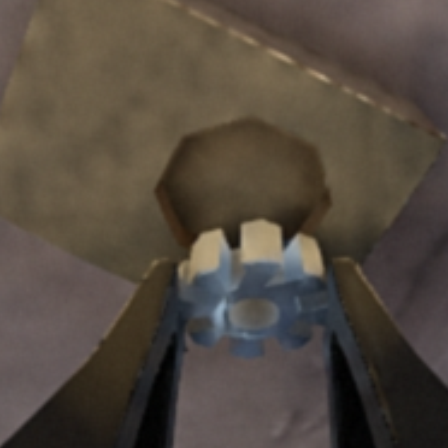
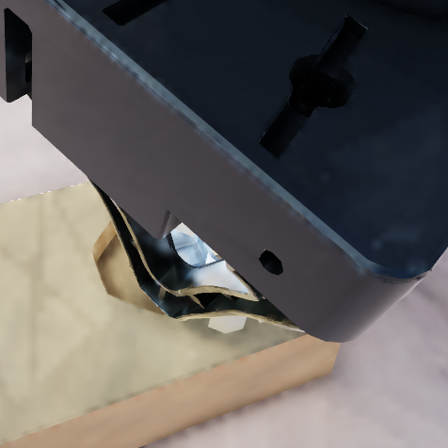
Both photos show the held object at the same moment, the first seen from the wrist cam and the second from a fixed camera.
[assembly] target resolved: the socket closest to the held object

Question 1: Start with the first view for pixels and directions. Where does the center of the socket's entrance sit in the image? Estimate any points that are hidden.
(243, 199)

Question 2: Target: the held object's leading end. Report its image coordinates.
(253, 274)

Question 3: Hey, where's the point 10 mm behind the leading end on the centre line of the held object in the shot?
(253, 308)

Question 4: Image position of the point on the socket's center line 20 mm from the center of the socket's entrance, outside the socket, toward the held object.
(243, 256)

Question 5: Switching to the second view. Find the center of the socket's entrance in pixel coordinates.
(167, 250)

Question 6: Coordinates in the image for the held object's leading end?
(225, 272)

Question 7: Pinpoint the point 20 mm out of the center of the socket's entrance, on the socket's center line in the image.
(166, 196)

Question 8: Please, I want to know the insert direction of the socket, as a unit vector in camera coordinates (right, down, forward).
[-0.07, 0.70, 0.71]

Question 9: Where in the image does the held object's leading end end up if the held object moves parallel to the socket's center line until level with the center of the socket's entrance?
(224, 282)

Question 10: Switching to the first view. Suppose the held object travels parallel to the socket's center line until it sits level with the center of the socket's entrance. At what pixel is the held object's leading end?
(252, 263)

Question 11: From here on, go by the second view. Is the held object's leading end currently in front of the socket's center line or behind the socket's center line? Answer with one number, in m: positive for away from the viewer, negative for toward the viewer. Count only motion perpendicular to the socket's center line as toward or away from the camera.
-0.0094

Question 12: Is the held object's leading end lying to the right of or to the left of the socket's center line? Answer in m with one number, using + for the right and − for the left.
+0.0144

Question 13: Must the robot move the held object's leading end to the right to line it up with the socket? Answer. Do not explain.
No

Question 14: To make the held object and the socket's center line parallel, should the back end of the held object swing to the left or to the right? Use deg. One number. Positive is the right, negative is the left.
-5

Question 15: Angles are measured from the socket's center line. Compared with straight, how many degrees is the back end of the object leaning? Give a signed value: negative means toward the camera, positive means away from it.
-4°

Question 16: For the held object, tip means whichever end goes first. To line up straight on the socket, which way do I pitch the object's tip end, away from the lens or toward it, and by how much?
Toward the lens, 4°
